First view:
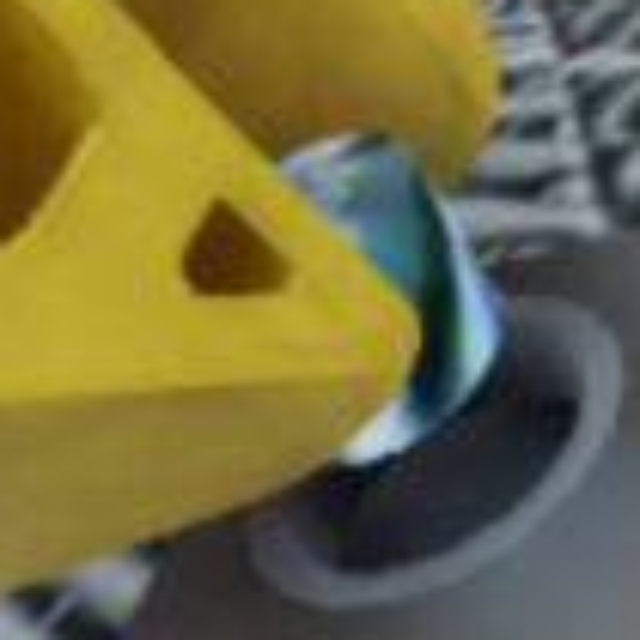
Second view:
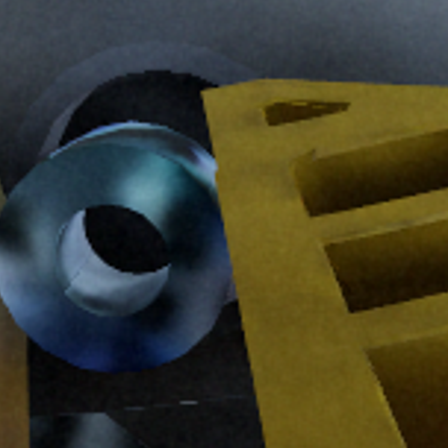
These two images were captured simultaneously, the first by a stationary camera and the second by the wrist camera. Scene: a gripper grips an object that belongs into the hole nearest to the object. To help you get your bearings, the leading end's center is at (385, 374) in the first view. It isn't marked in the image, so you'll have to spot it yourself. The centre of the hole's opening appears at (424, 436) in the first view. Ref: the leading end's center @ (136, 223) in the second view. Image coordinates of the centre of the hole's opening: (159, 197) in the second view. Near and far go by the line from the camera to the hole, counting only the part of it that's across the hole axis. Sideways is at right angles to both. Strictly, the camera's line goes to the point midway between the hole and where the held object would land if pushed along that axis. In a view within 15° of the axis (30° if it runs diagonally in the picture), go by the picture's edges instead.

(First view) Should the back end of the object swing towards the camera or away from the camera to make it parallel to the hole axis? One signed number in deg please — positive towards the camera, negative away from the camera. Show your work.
Leading end at (385, 374)
10 mm back along its center line: (308, 261)
If it were straight, that would be at (307, 258)
The difference has a component of 2.4 px towards the camera
At about 6.65 px/mm, that's 2.4 / 6.65 = 0.4 mm
Its back end leans asin(0.4 / 10) = 2° that way, so its leading end points away from the camera
So: -2
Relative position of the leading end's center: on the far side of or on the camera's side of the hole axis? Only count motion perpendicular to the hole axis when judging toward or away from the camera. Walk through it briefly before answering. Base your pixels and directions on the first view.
The first view: leading end at (385, 374), hole at (424, 436)
The second view: leading end at (136, 223), hole at (159, 197)
Let g be the gap along the axis, d the offset away from the first view's camera, and s the offset to the right in the first view
s ≈ 0.2 mm
In the first view it looks 4.8 mm out along the axis: 0.83 g + 0.56 d = 4.8
In the second view it looks 2.9 mm out along the axis: 0.27 g + 0.96 d - 0.09 s = 2.9
Solving: g = 4.6 mm, d = 1.7 mm
So: far side
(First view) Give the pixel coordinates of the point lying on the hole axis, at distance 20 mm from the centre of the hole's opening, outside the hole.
(266, 201)
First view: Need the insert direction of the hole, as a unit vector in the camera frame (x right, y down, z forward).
[0.38, 0.72, 0.58]
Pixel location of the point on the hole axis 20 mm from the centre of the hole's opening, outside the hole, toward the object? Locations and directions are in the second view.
(115, 258)
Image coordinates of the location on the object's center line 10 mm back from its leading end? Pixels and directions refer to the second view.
(116, 251)
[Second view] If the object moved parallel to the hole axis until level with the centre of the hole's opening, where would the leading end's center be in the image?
(145, 210)
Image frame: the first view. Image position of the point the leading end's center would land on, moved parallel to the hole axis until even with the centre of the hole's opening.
(418, 423)
